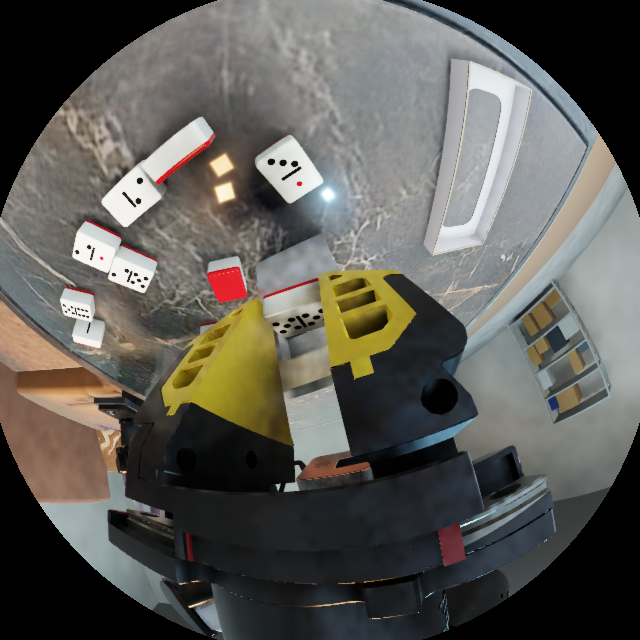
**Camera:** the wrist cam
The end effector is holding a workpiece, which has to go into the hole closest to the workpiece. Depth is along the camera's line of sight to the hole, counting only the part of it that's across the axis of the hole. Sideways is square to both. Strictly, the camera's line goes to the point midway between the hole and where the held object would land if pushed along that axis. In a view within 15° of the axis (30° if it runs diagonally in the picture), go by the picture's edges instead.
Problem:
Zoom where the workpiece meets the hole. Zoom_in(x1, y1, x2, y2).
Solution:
zoom_in(250, 260, 400, 410)
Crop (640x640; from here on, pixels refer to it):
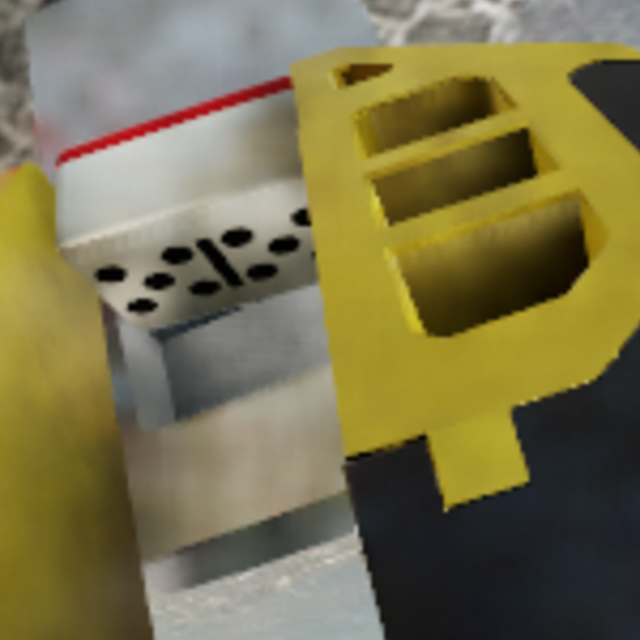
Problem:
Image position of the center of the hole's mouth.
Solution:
(255, 316)
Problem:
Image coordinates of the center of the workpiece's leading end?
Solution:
(247, 257)
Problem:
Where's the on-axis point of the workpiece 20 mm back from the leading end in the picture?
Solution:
(182, 167)
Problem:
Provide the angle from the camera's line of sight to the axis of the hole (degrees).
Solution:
31 degrees
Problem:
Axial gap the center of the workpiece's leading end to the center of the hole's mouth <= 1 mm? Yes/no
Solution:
yes
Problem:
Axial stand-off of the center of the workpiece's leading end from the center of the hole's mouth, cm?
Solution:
0.07 cm
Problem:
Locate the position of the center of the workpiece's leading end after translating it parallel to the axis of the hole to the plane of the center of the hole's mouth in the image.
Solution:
(249, 260)
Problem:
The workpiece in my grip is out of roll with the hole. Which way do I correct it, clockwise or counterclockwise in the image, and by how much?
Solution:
Counterclockwise, by 7°.
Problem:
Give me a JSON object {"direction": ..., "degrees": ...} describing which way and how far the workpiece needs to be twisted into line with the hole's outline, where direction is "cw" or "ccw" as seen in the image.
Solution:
{"direction": "ccw", "degrees": 7}
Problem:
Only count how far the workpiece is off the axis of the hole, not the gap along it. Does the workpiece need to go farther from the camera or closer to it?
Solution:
Closer to the camera, by 6.4 mm.
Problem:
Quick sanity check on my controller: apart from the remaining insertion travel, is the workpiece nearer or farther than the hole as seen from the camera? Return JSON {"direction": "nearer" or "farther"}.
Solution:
{"direction": "farther"}
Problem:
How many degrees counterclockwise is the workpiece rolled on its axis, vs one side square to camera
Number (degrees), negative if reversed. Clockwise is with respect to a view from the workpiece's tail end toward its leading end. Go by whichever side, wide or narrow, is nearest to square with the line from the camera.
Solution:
-23
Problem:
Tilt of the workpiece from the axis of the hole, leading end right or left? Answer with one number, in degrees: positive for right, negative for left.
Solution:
-2
